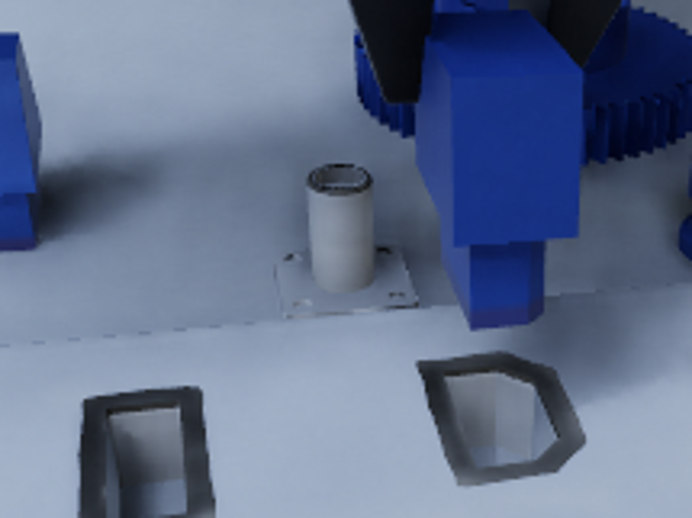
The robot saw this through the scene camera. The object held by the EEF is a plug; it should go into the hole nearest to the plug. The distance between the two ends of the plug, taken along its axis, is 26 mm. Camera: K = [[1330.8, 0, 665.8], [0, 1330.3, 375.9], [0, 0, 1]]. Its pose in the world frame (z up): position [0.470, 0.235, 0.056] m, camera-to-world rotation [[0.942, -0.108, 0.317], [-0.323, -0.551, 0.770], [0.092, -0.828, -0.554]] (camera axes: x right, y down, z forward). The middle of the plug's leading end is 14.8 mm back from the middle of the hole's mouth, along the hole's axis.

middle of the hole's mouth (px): (503, 412)
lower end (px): (492, 289)
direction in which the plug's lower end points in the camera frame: [-0.06, 0.86, 0.50]
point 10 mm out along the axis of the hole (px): (505, 335)
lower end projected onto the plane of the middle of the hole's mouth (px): (490, 404)
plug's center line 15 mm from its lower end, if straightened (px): (495, 158)
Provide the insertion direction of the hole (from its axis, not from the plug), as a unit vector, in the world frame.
[0.00, 0.00, -1.00]
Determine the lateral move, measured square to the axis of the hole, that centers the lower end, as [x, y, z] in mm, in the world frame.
[1.1, -1.7, 0.0]
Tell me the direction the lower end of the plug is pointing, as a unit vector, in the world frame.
[0.01, -0.07, -1.00]
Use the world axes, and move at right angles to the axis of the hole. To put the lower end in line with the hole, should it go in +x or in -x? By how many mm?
1 mm +x
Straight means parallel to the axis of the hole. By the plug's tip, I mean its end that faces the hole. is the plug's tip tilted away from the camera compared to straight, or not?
no
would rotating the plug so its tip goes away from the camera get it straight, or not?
yes
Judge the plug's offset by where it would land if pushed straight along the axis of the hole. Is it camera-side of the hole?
No.
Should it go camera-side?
Yes.
